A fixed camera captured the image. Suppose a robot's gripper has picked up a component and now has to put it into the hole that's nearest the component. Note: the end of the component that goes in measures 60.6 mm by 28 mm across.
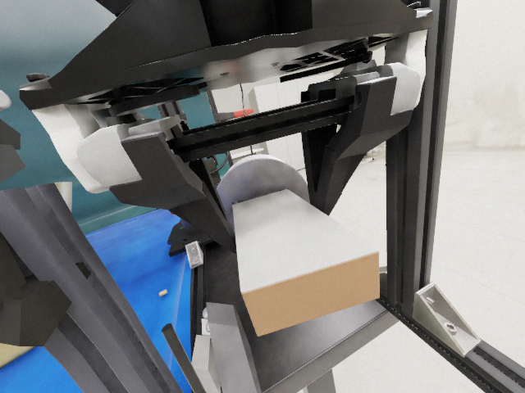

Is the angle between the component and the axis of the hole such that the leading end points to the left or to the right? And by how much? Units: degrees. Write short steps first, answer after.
Leading end at (263, 208)
50 mm back along its center line: (275, 230)
If it were straight, that would be at (268, 233)
The difference has a component of 7.9 px to the right
At about 1.27 px/mm, that's 7.9 / 1.27 = 6.2 mm
Its rear end leans asin(6.2 / 50) = 7° that way, so its leading end points to the left
So: Left, 7 degrees
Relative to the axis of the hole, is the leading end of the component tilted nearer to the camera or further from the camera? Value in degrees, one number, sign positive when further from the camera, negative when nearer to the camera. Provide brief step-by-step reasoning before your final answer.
Leading end at (263, 208)
50 mm back along its center line: (275, 230)
If it were straight, that would be at (268, 233)
The difference has a component of 1.2 px nearer to the camera
At about 1.11 px/mm, that's 1.2 / 1.11 = 1.1 mm
Its rear end leans asin(1.1 / 50) = 1° that way, so its leading end points further from the camera
So: 1
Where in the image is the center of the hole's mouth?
(263, 208)
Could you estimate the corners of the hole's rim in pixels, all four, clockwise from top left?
(231, 202), (288, 188), (293, 213), (239, 226)
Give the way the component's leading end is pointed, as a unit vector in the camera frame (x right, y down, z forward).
[-0.19, -0.28, 0.94]
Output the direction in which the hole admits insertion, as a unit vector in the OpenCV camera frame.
[-0.07, -0.32, 0.94]
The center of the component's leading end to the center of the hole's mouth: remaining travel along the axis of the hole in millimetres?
Unclear from this far: probably 0 to 15 mm. A closer look would settle it.
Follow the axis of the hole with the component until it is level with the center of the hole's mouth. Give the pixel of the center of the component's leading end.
(263, 206)
